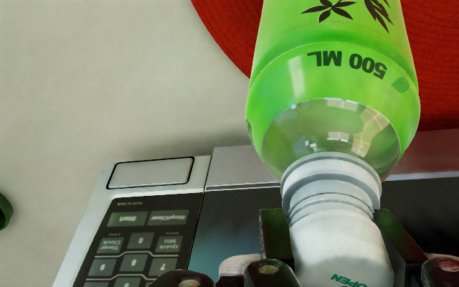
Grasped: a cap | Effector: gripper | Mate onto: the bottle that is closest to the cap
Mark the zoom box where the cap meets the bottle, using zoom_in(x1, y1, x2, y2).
zoom_in(270, 127, 430, 287)
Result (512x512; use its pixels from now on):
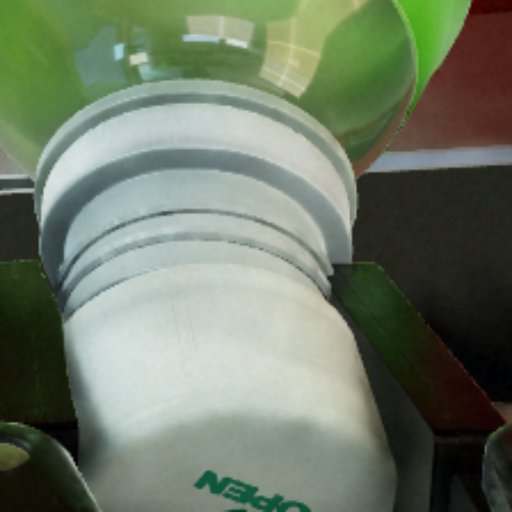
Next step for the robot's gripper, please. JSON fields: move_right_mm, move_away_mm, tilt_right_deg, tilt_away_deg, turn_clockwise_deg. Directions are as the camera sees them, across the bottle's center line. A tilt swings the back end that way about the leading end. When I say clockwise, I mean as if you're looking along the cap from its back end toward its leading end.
{"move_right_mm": 0.0, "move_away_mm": 2.0, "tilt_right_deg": -9, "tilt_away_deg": 7, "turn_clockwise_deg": 0}
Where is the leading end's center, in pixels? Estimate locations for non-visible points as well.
(194, 378)
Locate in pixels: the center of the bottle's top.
(193, 356)
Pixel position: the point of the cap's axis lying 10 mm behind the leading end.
(212, 462)
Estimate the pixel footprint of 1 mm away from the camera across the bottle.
6.6
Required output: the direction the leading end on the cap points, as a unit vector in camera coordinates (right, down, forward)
[0.00, -0.57, 0.82]
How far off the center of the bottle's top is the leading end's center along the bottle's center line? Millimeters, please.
4.1 mm
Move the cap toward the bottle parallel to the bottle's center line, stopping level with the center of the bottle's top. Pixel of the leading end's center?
(194, 342)
